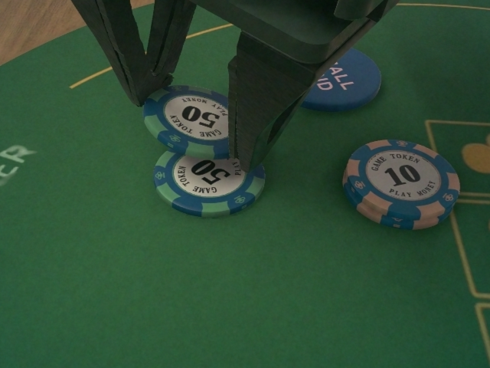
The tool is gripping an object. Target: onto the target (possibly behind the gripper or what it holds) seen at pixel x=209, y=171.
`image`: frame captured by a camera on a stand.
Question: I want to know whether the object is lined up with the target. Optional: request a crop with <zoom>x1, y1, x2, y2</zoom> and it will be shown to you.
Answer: <zoom>60, 70, 290, 300</zoom>
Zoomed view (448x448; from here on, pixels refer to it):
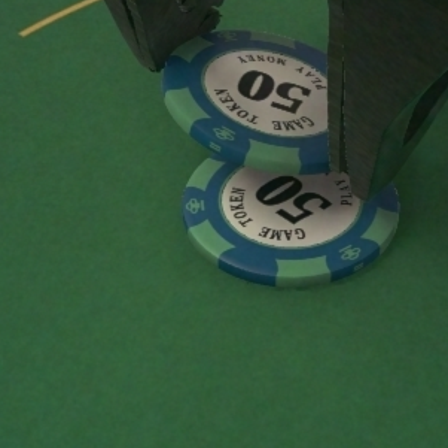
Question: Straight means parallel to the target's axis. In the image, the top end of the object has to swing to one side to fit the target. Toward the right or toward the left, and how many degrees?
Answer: Toward the left, 14°
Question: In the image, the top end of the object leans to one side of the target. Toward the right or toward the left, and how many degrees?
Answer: Toward the right, 14°
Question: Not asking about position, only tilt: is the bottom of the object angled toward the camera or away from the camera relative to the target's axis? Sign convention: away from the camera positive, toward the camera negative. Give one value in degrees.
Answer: -2
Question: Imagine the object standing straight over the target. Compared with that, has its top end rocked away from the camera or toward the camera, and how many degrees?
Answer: Away from the camera, 2 degrees.
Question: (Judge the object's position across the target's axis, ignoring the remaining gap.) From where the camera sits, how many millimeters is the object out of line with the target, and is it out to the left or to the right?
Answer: 3.8 mm, to the left
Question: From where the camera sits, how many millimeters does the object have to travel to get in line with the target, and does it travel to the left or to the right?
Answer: 3.8 mm, to the right
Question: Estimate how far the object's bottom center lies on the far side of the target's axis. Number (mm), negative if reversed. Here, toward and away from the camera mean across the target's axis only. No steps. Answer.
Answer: 10.9
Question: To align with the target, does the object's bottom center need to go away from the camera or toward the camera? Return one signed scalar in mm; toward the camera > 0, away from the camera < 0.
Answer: 10.9
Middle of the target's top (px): (290, 198)
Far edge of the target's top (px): (289, 128)
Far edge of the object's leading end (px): (268, 45)
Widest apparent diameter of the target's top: 218 px
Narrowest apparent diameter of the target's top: 146 px
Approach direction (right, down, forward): [-0.04, 0.73, 0.68]
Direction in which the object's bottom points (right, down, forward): [-0.27, 0.74, 0.62]
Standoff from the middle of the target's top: 12.8 mm
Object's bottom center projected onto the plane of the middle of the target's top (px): (270, 159)
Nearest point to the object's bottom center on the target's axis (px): (290, 144)
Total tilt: 14 deg
